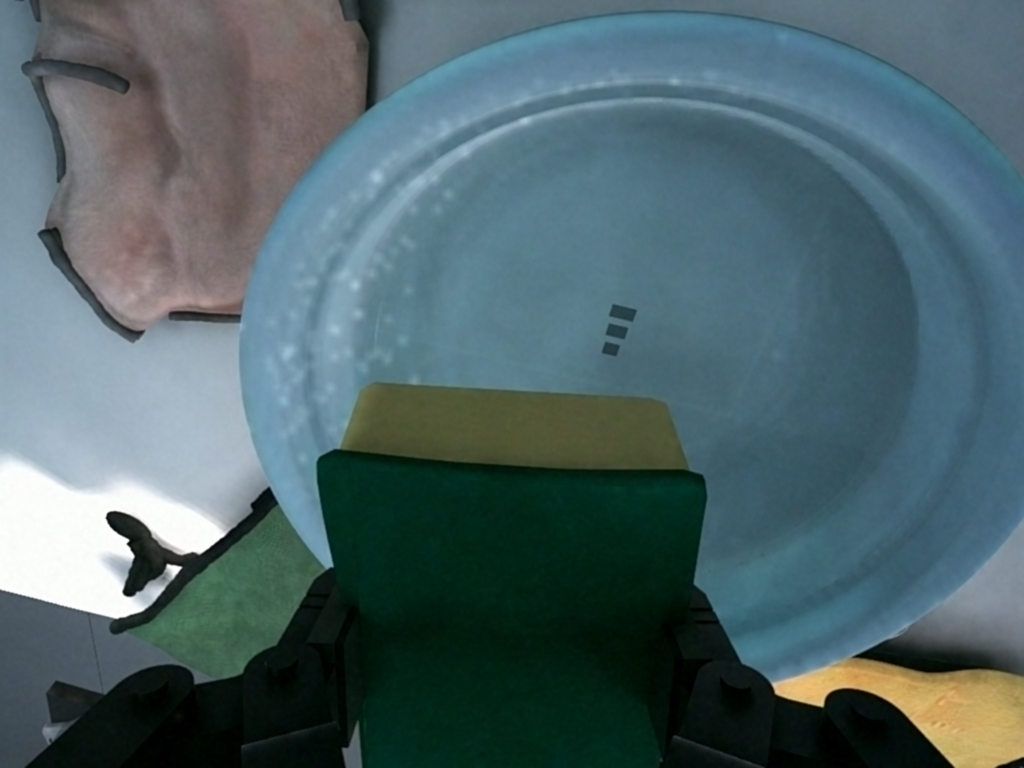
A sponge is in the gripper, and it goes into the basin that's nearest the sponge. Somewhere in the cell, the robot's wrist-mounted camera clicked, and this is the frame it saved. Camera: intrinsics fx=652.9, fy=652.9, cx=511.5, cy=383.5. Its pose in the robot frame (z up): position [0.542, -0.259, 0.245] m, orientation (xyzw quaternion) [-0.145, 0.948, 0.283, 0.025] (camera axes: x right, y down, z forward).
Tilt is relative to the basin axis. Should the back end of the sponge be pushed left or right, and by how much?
Left, 5°

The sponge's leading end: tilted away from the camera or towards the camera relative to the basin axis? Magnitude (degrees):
5 degrees away

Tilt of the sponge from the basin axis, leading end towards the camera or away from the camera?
away

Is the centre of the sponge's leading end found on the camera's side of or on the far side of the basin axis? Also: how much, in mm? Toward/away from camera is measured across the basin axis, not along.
17 mm to the camera's side

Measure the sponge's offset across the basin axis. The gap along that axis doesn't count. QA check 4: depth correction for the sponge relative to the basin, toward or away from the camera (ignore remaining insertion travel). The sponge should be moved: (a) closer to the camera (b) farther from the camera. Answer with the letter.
b

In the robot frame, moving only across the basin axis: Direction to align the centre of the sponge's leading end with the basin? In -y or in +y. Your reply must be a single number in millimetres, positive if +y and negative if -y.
9

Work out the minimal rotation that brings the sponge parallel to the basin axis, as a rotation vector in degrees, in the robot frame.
[-6, 4, 0]

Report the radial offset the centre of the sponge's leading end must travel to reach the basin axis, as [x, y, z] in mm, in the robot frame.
[-30.6, 9.1, 0.0]

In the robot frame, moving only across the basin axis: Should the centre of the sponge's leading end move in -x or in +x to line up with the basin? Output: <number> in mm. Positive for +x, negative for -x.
-31

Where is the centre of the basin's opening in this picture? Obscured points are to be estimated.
(617, 429)

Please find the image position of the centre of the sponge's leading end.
(511, 562)

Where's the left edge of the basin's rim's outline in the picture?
(320, 405)

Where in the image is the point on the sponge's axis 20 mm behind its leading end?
(507, 628)

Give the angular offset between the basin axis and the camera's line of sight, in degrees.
36

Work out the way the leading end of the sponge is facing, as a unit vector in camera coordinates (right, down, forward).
[0.04, -0.46, 0.89]

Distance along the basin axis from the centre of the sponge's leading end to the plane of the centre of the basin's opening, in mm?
81 mm

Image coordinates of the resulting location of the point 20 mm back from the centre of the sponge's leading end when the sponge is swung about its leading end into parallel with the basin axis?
(499, 633)

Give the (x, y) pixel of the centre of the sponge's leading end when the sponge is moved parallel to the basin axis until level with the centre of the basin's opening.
(541, 384)
